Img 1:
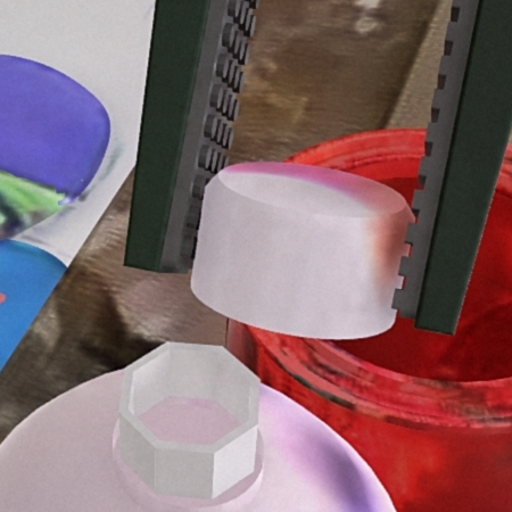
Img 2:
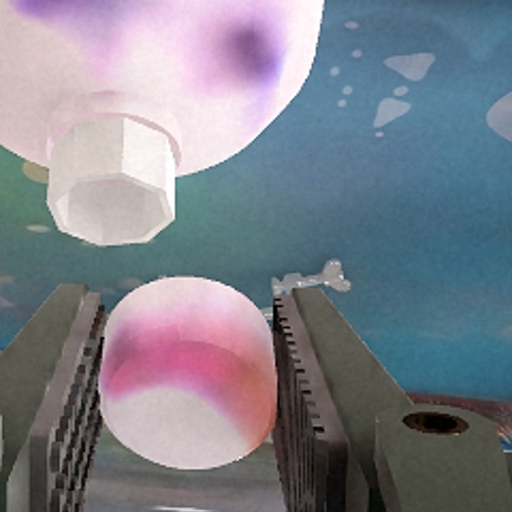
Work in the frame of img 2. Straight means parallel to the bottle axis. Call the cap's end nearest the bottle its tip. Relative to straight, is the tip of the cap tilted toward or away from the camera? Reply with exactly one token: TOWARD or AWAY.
AWAY
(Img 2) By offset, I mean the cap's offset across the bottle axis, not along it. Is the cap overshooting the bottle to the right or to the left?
right
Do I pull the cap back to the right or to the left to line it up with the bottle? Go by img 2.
left
